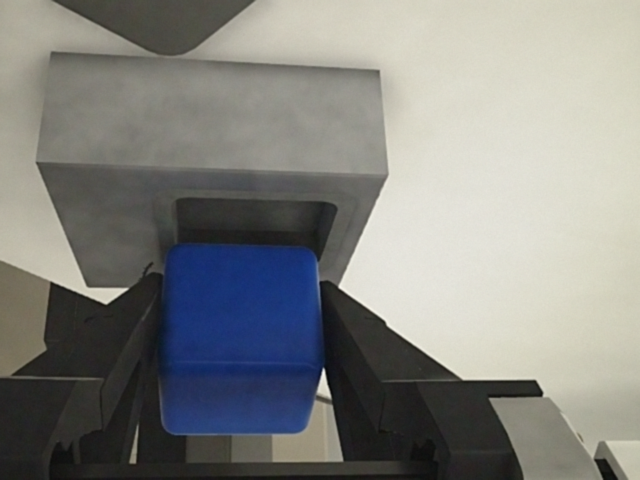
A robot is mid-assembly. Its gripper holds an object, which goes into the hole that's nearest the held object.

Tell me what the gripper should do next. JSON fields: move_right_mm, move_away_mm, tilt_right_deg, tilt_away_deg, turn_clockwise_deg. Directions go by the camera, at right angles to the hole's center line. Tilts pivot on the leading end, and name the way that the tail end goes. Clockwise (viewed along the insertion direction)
{"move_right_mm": 3.4, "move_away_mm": -20.0, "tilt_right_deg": 0, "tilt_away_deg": 15, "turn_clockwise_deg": 0}

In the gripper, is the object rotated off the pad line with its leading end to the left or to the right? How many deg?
0°

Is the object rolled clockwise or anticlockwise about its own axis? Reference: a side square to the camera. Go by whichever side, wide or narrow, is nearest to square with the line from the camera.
clockwise

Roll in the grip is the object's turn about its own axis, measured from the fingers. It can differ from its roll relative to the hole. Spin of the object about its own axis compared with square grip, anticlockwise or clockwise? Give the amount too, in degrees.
clockwise, 1°

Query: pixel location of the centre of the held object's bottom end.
[239, 282]

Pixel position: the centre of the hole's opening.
[252, 235]

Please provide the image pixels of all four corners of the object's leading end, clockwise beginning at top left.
[170, 238], [313, 242], [298, 319], [173, 317]

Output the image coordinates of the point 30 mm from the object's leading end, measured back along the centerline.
[239, 373]

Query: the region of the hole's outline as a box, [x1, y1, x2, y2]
[170, 196, 340, 265]

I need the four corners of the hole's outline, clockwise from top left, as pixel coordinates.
[170, 196], [340, 202], [318, 265], [176, 263]

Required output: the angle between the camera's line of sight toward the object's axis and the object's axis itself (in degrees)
54°

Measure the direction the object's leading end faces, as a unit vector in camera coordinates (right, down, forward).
[-0.07, -0.78, 0.63]

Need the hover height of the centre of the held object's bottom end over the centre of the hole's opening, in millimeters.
5.9 mm

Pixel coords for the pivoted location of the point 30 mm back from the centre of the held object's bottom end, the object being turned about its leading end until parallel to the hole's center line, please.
[238, 384]

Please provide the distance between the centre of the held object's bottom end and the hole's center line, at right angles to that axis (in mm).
20.2 mm
